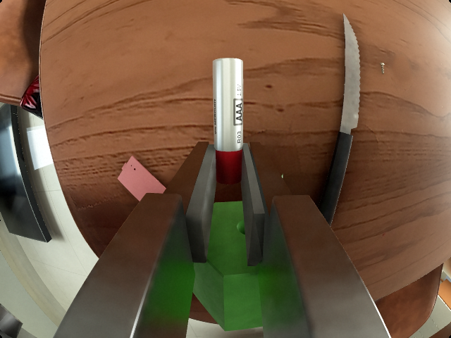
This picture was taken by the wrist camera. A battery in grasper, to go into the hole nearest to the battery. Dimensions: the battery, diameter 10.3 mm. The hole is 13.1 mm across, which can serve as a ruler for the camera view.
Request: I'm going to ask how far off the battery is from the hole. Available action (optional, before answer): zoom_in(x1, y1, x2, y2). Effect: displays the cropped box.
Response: zoom_in(130, 70, 350, 290)
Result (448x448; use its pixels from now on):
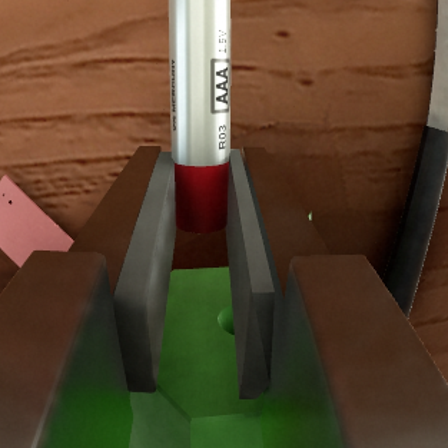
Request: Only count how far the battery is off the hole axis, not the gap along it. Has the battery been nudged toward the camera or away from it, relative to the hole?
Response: Away from it
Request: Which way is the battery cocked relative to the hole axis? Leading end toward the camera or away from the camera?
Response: away
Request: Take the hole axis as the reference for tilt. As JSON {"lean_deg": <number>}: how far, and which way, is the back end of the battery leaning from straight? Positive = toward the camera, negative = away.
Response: {"lean_deg": 5}
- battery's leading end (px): (200, 228)
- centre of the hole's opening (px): (252, 319)
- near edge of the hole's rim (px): (254, 339)
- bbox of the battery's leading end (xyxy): [173, 217, 227, 240]
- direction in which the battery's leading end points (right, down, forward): [0.01, 0.94, 0.35]
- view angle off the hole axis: 57°
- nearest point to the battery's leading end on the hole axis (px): (257, 241)
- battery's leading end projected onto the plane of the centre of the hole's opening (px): (201, 301)
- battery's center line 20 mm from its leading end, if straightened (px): (200, 120)
